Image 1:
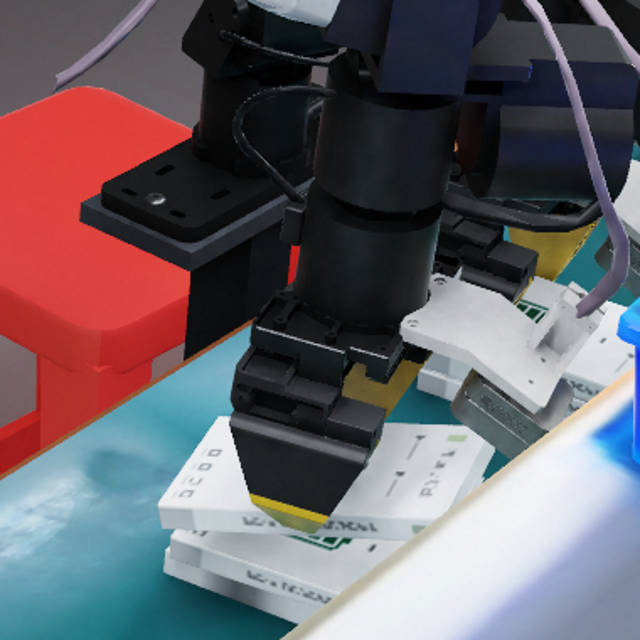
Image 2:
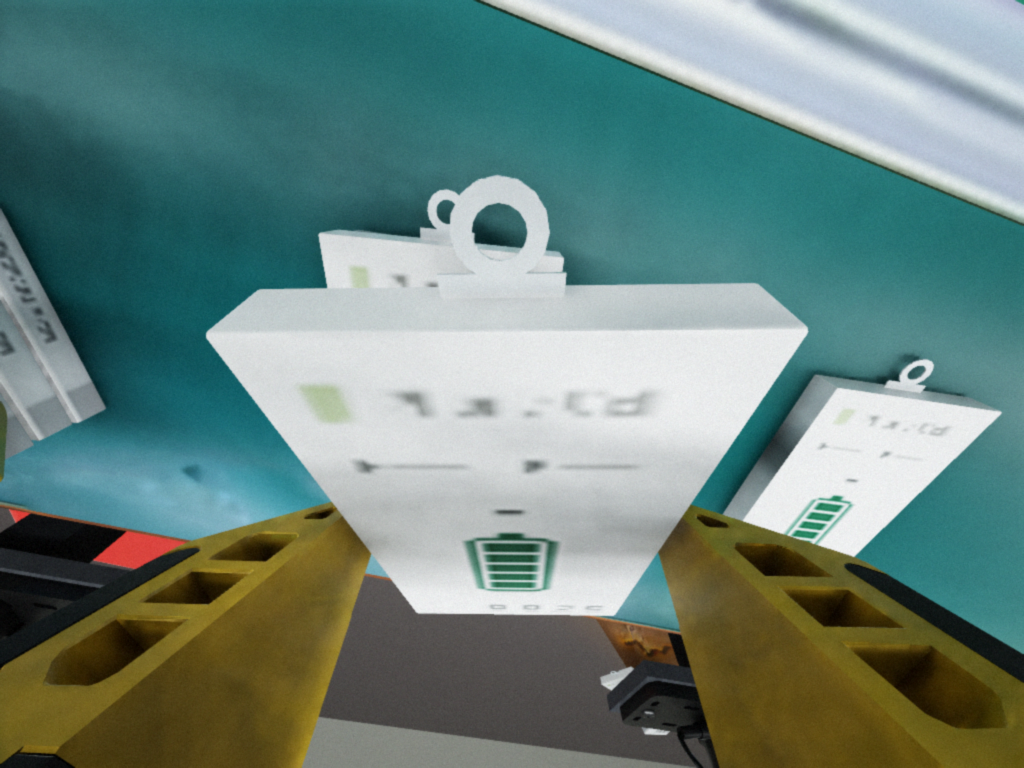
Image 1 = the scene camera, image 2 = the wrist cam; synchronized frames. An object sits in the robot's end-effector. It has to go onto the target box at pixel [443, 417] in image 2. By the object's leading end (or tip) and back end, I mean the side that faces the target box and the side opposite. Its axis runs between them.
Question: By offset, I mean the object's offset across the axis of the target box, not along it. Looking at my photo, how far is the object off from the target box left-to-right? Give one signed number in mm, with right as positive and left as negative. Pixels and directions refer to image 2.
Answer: +28 mm
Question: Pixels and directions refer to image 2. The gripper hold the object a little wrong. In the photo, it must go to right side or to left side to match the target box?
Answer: Left side
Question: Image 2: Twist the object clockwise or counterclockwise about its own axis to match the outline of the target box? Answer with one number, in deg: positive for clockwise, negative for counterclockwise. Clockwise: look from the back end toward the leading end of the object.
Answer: +6
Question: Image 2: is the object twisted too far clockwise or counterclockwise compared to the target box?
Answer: counterclockwise
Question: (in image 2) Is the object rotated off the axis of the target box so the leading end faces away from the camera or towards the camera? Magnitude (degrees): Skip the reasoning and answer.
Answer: Towards, 13°
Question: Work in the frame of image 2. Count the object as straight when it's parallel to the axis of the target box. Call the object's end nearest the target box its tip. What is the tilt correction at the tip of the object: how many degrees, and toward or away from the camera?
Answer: 13° away from the camera
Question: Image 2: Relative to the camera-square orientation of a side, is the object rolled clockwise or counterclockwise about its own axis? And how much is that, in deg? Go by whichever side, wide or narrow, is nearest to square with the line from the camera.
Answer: Counterclockwise, 2°
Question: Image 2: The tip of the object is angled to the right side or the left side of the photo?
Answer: It is angled to the left side.
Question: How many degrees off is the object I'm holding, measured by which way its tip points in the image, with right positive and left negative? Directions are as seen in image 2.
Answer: -3°
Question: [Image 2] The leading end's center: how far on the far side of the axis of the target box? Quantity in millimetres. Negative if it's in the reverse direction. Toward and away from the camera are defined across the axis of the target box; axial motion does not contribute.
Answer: -8
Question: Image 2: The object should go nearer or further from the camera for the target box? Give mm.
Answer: Further, 8 mm.
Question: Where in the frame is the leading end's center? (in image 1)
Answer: (330, 489)
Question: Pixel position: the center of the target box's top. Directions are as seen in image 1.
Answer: (336, 536)
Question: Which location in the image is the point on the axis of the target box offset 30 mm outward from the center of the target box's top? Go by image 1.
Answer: (342, 482)
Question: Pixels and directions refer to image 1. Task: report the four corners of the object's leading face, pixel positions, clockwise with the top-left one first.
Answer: (222, 440), (495, 451), (447, 543), (161, 529)
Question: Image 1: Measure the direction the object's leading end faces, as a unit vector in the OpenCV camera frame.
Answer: [0.11, 0.90, 0.43]
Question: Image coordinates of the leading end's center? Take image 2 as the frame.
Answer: (512, 499)
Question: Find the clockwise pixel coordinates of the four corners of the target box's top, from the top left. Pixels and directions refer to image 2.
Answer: (315, 231), (566, 256), (521, 531), (365, 519)
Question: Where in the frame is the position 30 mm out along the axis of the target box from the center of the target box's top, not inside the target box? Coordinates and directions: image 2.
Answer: (425, 468)
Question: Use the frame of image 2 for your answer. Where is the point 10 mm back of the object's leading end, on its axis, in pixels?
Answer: (511, 533)
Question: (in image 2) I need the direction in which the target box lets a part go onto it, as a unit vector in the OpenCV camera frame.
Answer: [0.02, -0.48, 0.88]
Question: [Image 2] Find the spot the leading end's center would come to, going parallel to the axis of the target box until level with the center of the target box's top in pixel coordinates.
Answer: (514, 412)
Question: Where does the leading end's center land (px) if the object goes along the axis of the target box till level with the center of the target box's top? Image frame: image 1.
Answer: (321, 571)
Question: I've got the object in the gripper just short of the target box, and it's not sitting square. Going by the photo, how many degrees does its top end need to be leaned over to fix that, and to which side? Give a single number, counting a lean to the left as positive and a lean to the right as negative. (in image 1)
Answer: -13°
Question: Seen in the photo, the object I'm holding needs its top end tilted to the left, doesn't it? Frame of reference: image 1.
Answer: No
